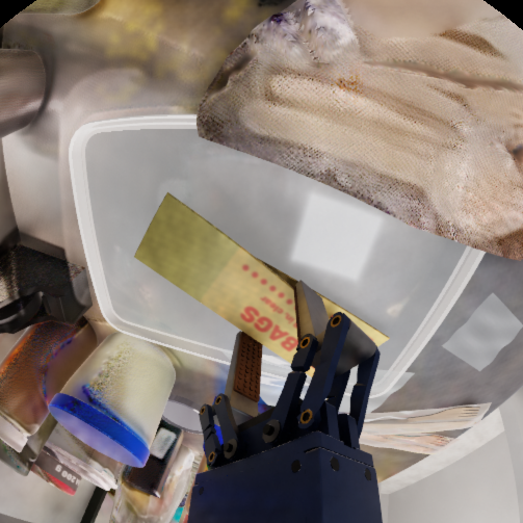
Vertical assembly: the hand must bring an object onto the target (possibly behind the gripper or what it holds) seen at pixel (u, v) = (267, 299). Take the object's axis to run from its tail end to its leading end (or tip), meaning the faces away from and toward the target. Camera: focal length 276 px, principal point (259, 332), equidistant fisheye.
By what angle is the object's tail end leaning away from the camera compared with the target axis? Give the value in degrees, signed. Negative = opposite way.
-4
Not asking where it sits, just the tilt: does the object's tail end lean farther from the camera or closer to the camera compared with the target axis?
Closer
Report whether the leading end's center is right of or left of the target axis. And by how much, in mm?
Right, 0.3 mm
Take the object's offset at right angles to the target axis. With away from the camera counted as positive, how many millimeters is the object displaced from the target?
-2.6 mm
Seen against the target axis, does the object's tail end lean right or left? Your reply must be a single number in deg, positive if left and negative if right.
-9
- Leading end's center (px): (264, 309)
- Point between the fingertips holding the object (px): (277, 315)
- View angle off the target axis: 38°
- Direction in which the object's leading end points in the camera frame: [0.06, -0.67, 0.74]
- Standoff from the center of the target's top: 14.1 mm
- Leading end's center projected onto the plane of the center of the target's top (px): (268, 297)
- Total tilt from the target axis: 9°
